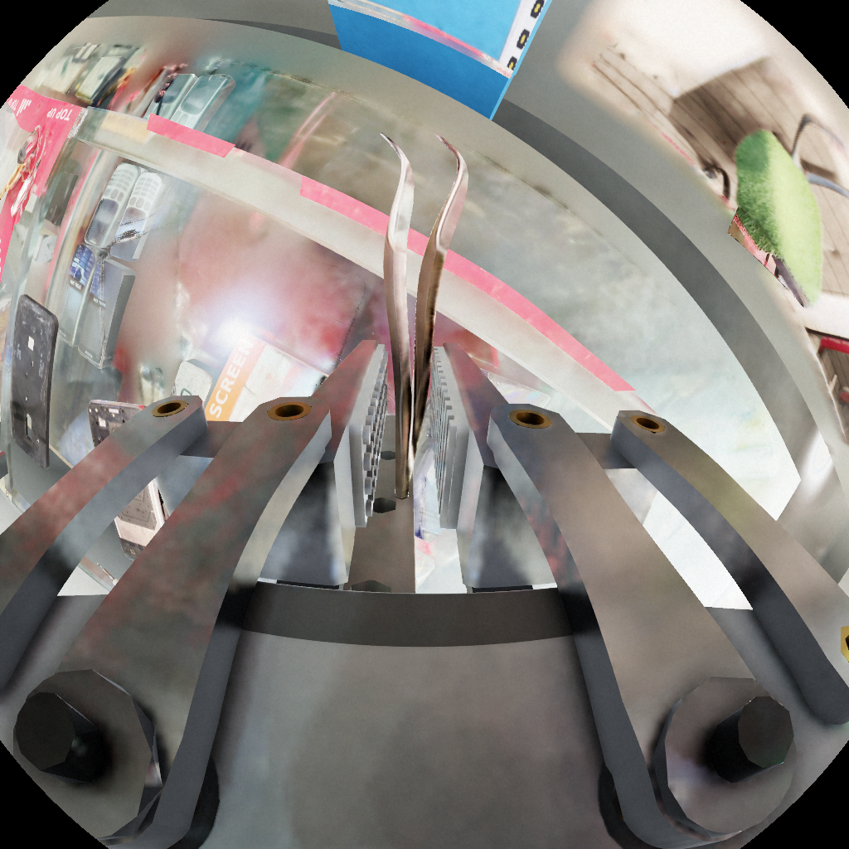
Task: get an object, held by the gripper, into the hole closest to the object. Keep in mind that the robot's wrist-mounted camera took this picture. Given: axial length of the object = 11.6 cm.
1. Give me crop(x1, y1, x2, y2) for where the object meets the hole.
crop(340, 420, 460, 540)
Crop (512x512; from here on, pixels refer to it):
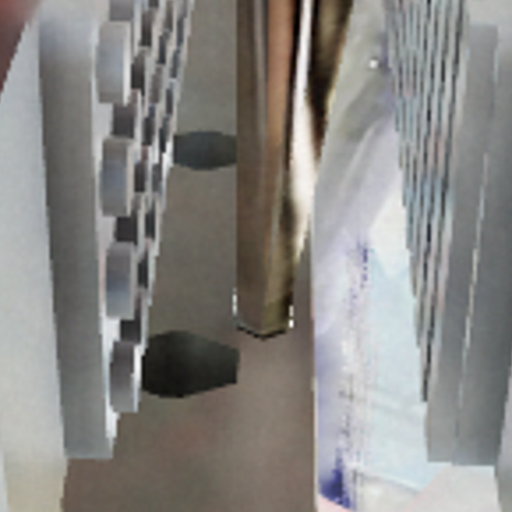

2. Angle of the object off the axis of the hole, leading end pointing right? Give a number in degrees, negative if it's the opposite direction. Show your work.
Leading end at (262, 320)
20 mm back along its center line: (275, 122)
If it were straight, that would be at (270, 100)
The difference has a component of 4.4 px right
At about 12.77 px/mm, that's 4.4 / 12.77 = 0.3 mm
Its back end leans asin(0.3 / 20) = 1° that way, so its leading end points left
Final answer: -1

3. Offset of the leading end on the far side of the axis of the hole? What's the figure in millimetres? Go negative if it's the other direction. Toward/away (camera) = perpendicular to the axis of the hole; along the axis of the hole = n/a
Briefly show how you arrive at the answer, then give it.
Leading end at (262, 320), hole at (175, 363)
Gap along the axis ≈ 1.3 mm
Pushed straight in, it lands at (261, 333)
Its miss has a component of 32.3 px away from the camera
Scale that way ≈ 6.22 px/mm
Offset = 32.3 / 6.22 = 5.2 mm
Final answer: 5.2

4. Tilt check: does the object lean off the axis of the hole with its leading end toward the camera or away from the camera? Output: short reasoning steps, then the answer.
If it were straight, the object would be seen about 60° from end-on
It's seen about 49° from end-on
Its back end leans 60 - 49 = 11° toward the camera, so its leading end points away from the camera
Final answer: Away
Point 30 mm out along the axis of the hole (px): (179, 14)
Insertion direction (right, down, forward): [-0.06, 0.94, 0.32]
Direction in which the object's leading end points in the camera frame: [-0.09, 0.87, 0.49]
